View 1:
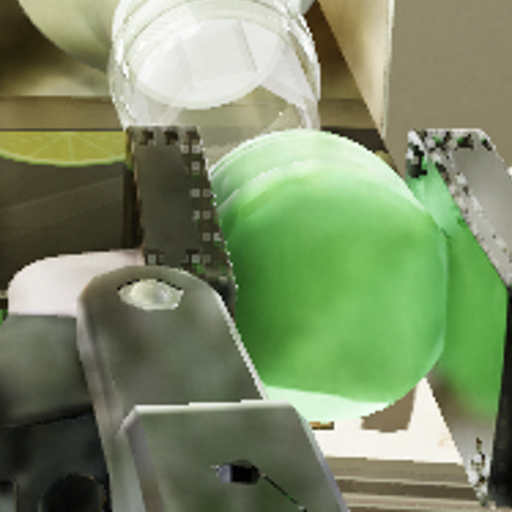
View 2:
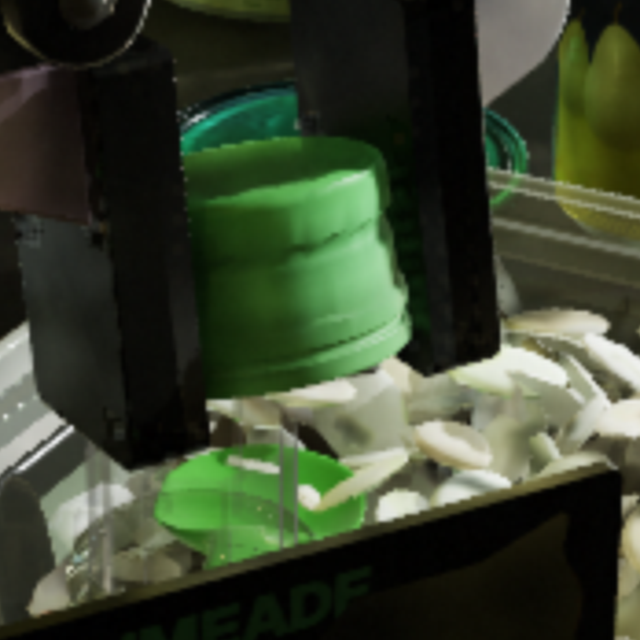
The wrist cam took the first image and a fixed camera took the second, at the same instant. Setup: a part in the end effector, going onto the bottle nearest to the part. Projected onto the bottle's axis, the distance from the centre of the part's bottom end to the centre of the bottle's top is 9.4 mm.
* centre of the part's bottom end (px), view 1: (296, 244)
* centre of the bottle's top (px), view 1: (236, 151)
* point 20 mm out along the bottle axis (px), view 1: (266, 253)
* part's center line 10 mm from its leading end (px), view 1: (313, 275)
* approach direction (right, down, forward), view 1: [-0.03, -0.42, 0.91]
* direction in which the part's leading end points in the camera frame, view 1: [0.01, -0.17, 0.99]
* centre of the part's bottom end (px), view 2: (274, 356)
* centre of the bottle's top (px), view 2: (192, 434)
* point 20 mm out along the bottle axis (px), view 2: (188, 238)
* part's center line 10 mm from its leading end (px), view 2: (256, 249)
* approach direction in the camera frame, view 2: [-0.04, 0.91, 0.42]
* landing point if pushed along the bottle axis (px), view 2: (275, 446)
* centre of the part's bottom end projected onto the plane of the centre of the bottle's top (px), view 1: (281, 198)

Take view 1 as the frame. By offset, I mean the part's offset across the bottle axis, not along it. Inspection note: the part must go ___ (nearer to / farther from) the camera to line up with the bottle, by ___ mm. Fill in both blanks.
Nearer to, 7.3 mm

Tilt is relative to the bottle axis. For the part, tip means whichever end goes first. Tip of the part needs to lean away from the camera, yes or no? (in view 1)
No

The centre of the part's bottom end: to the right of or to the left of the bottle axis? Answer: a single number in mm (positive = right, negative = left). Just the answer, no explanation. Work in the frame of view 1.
+3.2

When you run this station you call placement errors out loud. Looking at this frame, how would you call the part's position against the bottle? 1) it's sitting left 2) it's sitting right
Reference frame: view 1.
2

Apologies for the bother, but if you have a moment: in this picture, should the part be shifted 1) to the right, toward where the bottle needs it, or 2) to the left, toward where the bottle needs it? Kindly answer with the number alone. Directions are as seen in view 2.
2

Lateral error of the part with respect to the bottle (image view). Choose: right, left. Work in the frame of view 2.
Right
